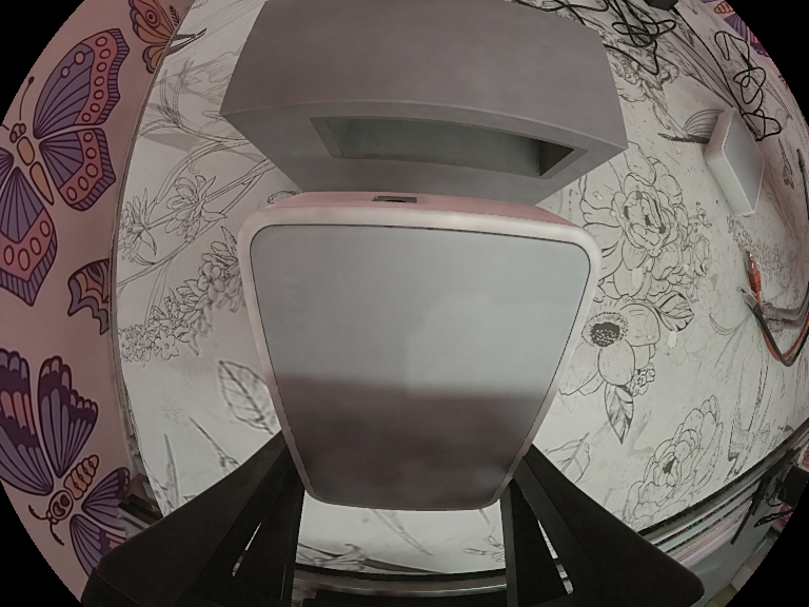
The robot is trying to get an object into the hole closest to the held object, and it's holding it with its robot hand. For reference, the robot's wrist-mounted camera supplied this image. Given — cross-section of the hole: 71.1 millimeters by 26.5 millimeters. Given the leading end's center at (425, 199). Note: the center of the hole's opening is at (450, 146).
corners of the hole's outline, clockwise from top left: (324, 119), (575, 149), (539, 177), (342, 157)
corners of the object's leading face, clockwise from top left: (245, 209), (291, 191), (550, 207), (599, 230)
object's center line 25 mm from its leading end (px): (417, 317)
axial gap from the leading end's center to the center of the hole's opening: 27.6 mm
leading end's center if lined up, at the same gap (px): (445, 232)
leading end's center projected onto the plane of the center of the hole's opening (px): (432, 83)
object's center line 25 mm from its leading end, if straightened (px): (415, 334)
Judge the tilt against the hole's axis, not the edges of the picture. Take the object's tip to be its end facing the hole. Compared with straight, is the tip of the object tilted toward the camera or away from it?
The tip is tilted 24.4° toward the camera.
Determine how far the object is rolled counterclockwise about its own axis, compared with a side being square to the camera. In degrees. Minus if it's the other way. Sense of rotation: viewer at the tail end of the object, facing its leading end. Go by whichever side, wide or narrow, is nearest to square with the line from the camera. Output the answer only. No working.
-2.9
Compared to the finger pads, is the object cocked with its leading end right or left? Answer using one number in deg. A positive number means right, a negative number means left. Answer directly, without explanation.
+1.1
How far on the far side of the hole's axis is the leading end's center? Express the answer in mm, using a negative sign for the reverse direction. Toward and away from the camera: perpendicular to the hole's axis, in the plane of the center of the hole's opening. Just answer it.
-31.3
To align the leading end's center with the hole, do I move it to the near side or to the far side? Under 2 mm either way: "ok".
far side
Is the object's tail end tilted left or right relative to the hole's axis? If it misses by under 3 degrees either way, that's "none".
none
